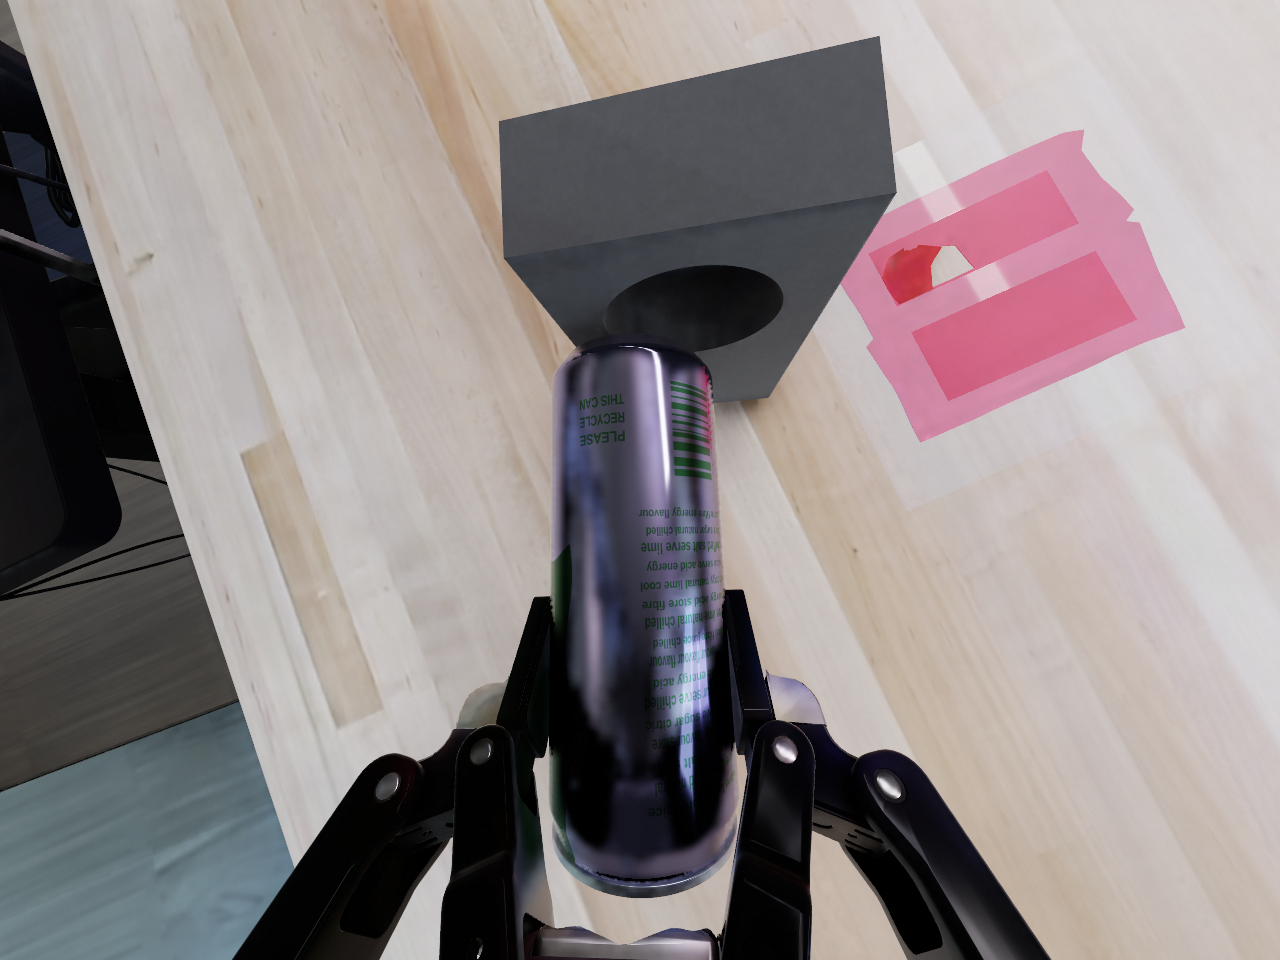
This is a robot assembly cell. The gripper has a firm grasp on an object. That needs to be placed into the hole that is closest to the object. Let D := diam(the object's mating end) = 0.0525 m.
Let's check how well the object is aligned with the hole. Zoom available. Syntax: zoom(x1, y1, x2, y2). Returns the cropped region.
zoom(300, 210, 1050, 960)
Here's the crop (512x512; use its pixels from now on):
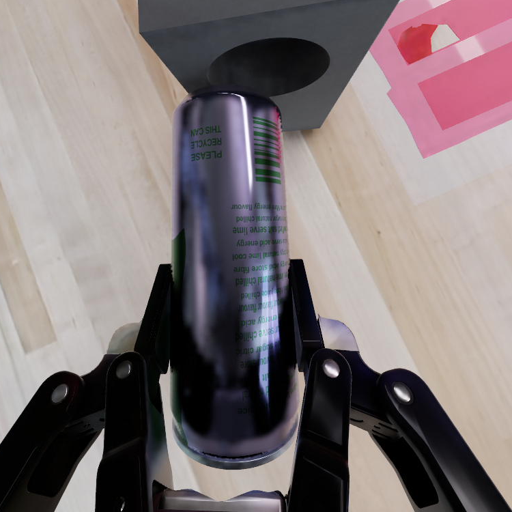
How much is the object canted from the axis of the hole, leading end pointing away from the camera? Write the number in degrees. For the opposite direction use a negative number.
6
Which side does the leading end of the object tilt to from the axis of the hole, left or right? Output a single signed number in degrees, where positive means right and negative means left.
1
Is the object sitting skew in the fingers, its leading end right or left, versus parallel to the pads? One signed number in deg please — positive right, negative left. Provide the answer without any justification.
0
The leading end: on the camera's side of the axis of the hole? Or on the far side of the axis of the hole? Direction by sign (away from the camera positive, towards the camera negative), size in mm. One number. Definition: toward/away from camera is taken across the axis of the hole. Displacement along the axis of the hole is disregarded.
8.4
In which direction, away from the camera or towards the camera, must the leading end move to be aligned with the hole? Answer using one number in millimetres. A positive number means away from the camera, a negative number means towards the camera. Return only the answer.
-8.4
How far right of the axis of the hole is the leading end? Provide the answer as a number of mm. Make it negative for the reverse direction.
-20.1
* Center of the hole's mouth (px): (266,74)
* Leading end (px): (226,107)
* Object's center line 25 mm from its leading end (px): (227,156)
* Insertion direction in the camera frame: [-0.06, -1.00, 0.07]
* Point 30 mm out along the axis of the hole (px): (271,138)
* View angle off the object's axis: 64°
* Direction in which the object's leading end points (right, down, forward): [-0.03, -0.98, 0.17]
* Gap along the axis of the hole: 10.6 mm
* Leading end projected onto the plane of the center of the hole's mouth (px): (225,86)
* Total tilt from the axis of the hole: 6°
